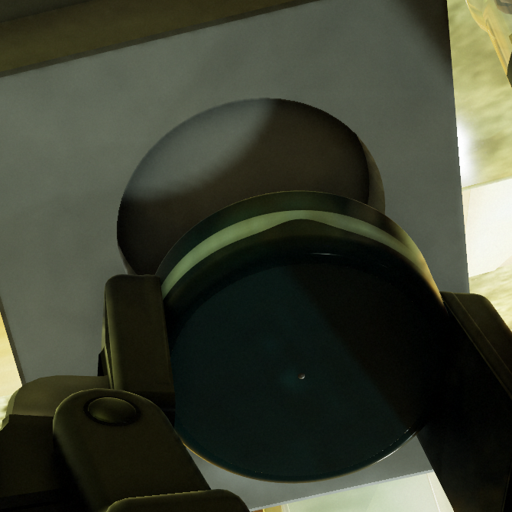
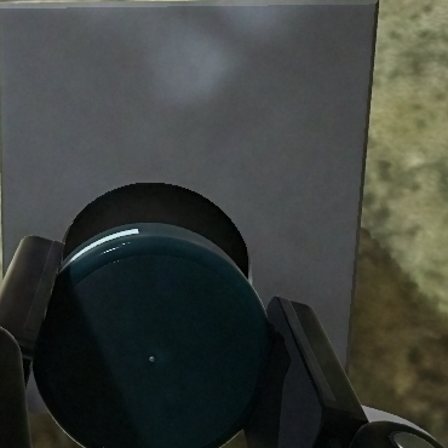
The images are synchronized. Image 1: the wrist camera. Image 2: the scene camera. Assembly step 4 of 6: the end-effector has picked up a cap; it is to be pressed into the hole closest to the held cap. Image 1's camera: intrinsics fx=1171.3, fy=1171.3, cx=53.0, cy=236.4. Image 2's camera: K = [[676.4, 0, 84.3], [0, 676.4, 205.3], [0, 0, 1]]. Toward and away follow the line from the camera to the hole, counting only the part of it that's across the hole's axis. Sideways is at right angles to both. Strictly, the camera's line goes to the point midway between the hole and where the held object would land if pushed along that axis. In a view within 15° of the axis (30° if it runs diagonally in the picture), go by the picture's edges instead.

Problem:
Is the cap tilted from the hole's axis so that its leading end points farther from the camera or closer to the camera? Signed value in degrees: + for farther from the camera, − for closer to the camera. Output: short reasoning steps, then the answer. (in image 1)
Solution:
If it were straight, the cap would be seen about 34° from end-on
It's seen about 35° from end-on
Its tail end leans 35 - 34 = 1° farther from the camera, so its leading end points closer to the camera
Final answer: -1
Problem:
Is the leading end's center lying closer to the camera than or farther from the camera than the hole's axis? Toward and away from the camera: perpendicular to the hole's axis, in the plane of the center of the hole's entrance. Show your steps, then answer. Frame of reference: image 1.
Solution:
Image 1: leading end at (287, 313), hole at (251, 225)
Image 2: leading end at (147, 329), hole at (151, 279)
Let g be the gap along the axis, d the offset away from image 1's camera, and s the offset to the right in image 1
s ≈ -0.4 mm
In image 1 it looks 13.6 mm out along the axis: 0.49 g + 0.87 d = 13.6
In image 2 it looks 9.3 mm out along the axis: 0.3 g - 0.89 d + 0.33 s = 9.3
Solving: g = 29.1 mm, d = -0.8 mm
Final answer: closer
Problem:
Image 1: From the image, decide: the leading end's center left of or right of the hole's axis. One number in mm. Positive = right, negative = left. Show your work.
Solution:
Leading end at (287, 313), hole at (251, 225)
Gap along the axis ≈ 28.9 mm
Pushed straight in, it lands at (247, 222)
Its miss has a component of 2.7 px left
Scale that way ≈ 6.14 px/mm
Offset = 2.7 / 6.14 = 0.4 mm
Final answer: -0.4
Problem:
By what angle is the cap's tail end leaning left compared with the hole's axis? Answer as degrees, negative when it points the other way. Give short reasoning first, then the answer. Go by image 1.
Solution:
Leading end at (287, 313)
10 mm back along its center line: (296, 355)
If it were straight, that would be at (304, 351)
The difference has a component of 8.8 px left
At about 7.48 px/mm, that's 8.8 / 7.48 = 1.2 mm
Its tail end leans asin(1.2 / 10) = 7° that way, so its leading end points right
Final answer: +7
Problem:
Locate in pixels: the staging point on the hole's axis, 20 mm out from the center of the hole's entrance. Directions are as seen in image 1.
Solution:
(278, 285)
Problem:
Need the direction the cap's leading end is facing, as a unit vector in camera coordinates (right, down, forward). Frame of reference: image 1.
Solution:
[0.05, -0.51, 0.86]
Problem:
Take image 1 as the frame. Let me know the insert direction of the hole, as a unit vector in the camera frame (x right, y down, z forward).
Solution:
[-0.05, -0.46, 0.89]
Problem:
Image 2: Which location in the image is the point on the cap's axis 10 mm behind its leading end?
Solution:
(150, 349)
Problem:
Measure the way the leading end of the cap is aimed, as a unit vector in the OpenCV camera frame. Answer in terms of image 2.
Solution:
[0.04, -0.16, 0.99]
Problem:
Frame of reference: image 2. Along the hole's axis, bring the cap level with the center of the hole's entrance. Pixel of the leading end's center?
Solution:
(154, 281)
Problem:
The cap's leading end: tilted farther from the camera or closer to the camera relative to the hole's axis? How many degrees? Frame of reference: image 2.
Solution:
farther, 3°
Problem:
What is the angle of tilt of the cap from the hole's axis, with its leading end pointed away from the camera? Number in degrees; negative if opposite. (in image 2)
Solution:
+3
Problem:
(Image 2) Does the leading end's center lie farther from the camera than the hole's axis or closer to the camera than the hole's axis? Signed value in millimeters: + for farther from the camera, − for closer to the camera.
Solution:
+0.5
